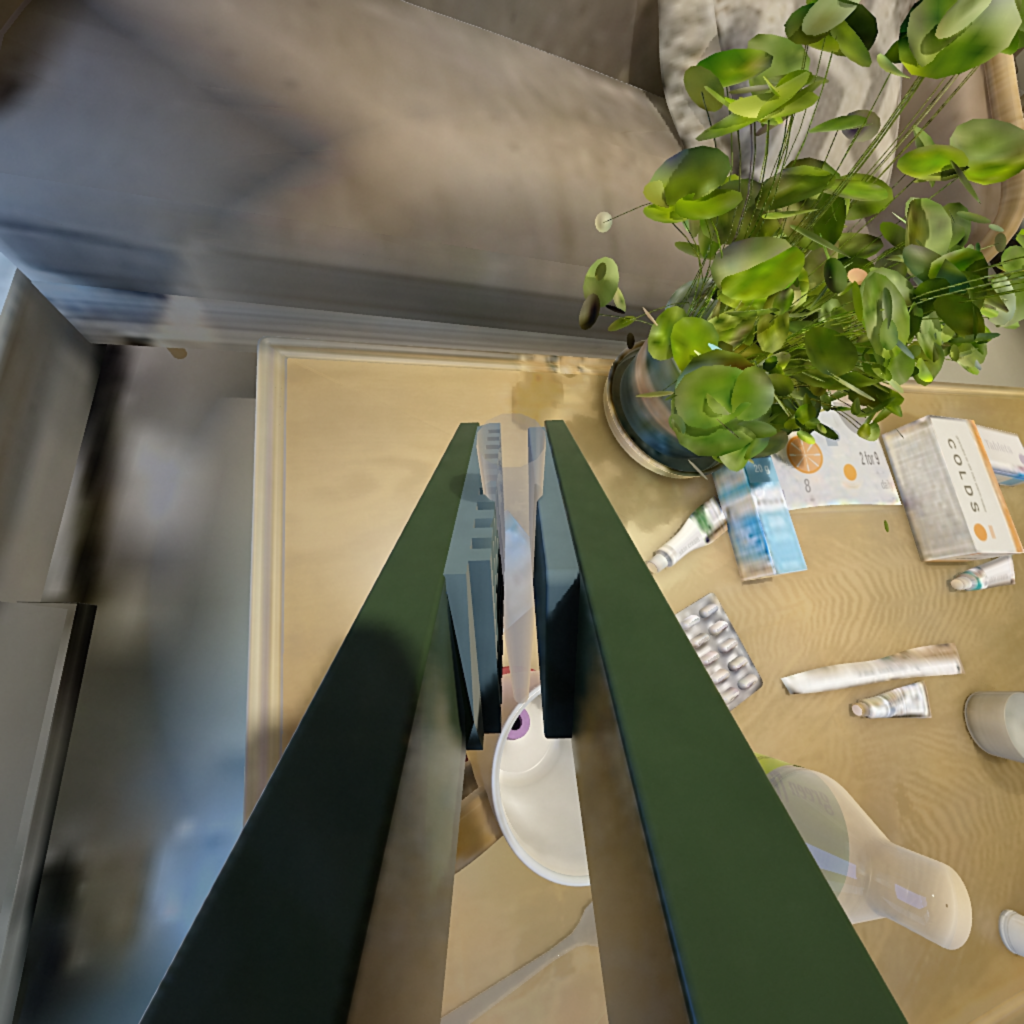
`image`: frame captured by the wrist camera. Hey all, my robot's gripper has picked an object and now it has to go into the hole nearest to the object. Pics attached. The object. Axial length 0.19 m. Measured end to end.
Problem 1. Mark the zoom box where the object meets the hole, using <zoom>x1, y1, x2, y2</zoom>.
<zoom>460, 650, 560, 750</zoom>
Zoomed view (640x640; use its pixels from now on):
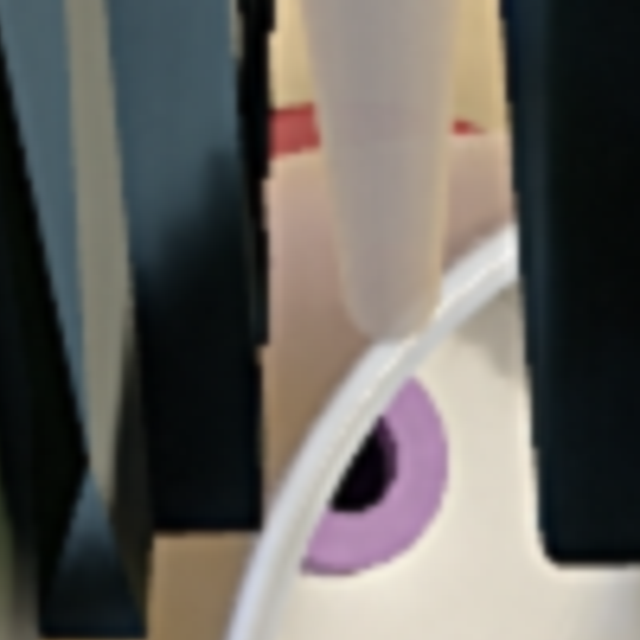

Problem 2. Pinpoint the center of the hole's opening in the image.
[349, 458]

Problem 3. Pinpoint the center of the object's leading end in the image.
[391, 291]

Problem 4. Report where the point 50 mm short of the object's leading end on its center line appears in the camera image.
[387, 173]

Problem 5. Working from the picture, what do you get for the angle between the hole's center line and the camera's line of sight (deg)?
4°

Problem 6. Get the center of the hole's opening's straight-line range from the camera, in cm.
30.4 cm

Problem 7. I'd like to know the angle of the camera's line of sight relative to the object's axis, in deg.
7°

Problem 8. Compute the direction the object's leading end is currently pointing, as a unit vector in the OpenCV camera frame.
[0.02, 0.50, 0.86]

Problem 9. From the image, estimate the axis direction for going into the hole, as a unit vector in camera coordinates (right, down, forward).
[-0.05, 0.48, 0.88]

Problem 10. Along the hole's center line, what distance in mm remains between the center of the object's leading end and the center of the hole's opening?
Unclear when looking along the axis: roughly 52 to 83 mm. A side view would settle it.

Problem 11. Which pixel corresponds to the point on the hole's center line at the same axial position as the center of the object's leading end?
[402, 399]

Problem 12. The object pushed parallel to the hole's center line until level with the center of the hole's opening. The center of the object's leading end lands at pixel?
[342, 376]

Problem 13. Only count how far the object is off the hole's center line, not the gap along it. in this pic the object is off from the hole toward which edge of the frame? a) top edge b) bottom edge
a

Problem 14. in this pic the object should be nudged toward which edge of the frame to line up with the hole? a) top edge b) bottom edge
b

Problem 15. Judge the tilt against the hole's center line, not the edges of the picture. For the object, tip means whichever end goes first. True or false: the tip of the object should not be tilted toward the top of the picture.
False

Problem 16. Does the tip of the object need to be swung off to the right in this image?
No.

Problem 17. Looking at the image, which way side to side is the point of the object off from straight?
Right
